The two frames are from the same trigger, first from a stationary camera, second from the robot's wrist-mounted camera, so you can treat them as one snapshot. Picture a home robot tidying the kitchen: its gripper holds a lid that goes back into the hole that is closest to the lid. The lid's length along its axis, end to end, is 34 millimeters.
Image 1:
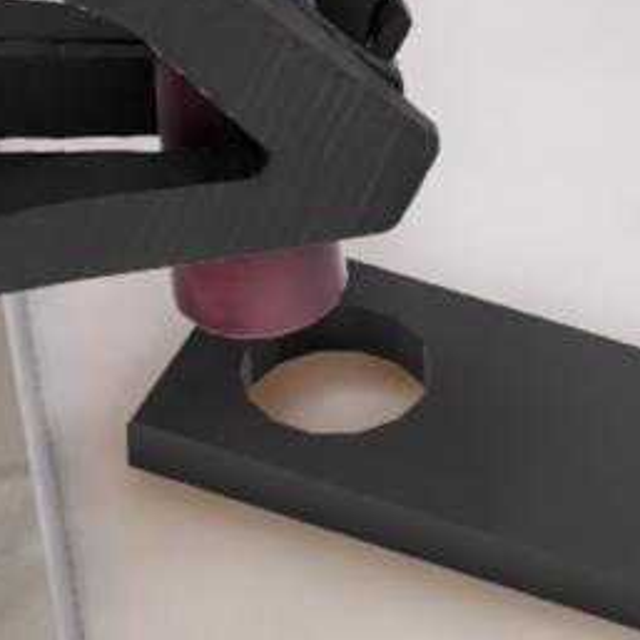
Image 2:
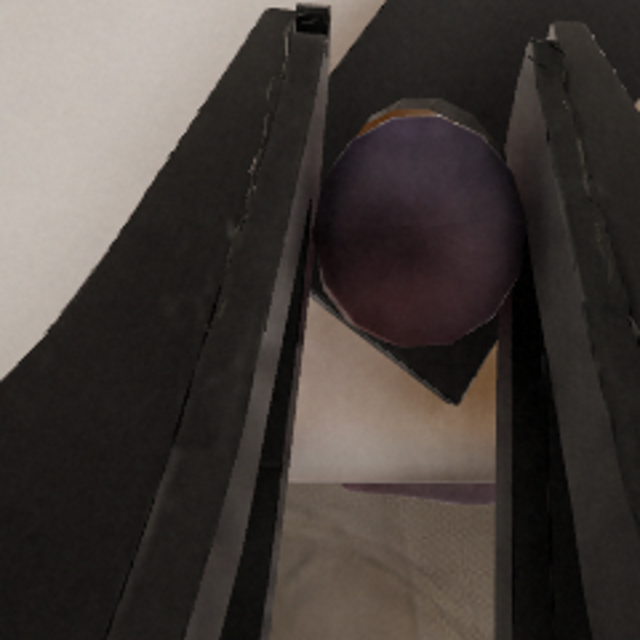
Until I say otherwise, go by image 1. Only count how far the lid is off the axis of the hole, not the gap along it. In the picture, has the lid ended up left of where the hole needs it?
Yes

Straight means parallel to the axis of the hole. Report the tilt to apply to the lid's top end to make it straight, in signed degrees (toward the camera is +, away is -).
+7.5°

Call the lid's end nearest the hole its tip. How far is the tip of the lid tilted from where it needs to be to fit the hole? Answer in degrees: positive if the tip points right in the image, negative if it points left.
+3.5°

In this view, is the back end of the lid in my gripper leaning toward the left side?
Yes

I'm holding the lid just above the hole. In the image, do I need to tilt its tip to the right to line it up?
No

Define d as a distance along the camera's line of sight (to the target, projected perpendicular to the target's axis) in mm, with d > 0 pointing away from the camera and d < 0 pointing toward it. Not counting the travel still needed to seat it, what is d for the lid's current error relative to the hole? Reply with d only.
2.8

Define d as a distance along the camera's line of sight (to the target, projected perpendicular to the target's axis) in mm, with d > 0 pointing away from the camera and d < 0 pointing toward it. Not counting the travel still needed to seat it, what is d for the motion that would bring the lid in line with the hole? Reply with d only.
-2.8

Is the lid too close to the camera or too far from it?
Too far
